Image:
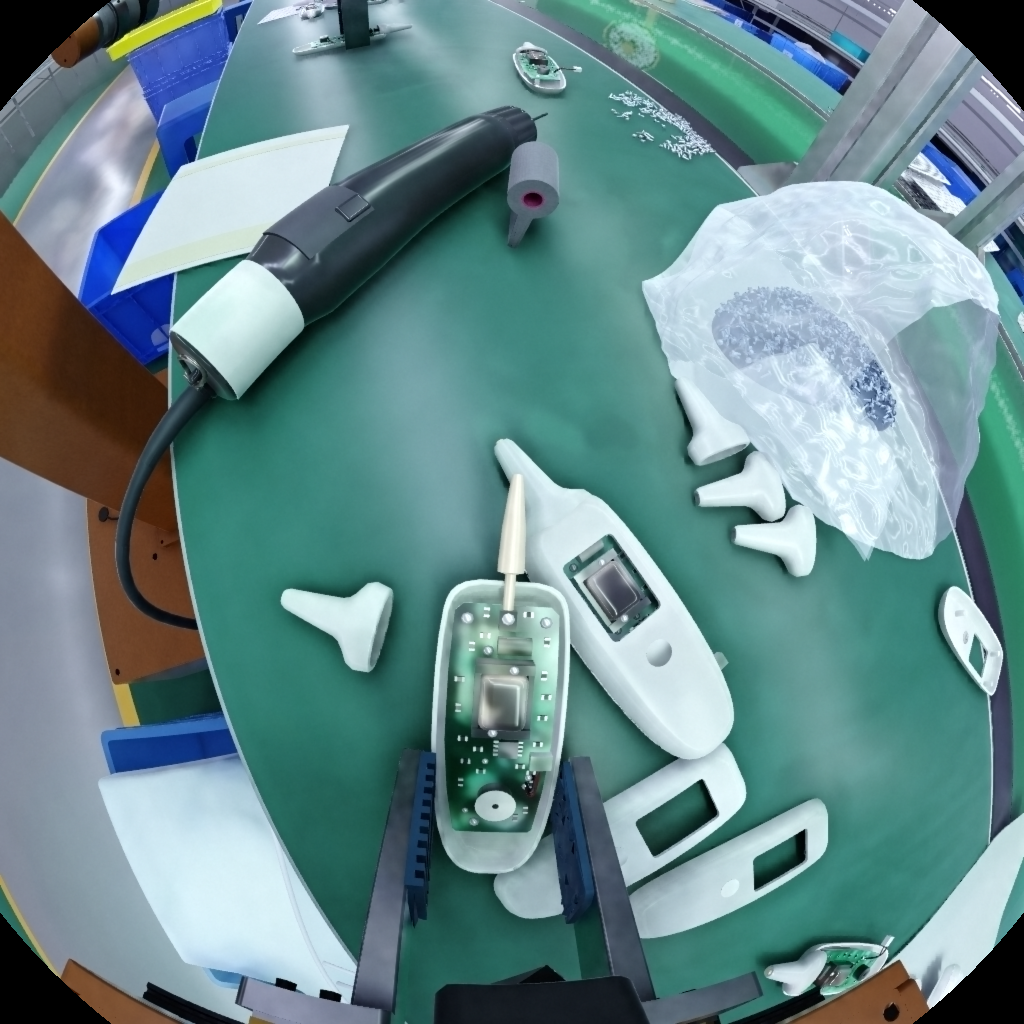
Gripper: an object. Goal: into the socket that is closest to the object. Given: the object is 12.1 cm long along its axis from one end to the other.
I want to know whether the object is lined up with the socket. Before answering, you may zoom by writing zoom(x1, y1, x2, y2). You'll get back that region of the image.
zoom(360, 30, 920, 590)
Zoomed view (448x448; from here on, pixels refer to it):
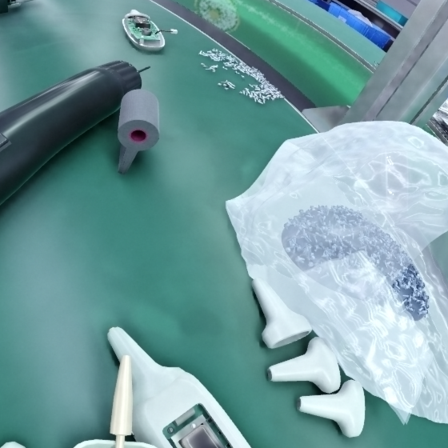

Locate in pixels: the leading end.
(126, 356)

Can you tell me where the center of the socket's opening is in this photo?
(138, 135)

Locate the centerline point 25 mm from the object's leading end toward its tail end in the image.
(120, 435)

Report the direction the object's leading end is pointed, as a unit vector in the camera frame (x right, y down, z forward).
[0.07, -0.99, 0.07]

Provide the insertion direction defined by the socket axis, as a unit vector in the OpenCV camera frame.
[0.05, -0.97, 0.25]

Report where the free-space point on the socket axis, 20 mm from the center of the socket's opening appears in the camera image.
(137, 159)

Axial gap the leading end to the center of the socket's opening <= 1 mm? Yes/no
no

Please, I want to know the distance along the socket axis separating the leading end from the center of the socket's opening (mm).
118 mm

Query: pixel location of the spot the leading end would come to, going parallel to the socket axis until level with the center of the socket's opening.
(137, 130)

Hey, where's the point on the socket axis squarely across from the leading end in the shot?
(127, 359)

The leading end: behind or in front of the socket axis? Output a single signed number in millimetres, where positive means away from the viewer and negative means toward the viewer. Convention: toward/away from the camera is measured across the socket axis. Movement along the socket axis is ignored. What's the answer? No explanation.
-4

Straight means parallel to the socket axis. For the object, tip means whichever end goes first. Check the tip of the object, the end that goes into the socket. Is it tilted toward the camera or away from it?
Toward the camera

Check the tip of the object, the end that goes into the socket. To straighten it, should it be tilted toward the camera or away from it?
Away from it
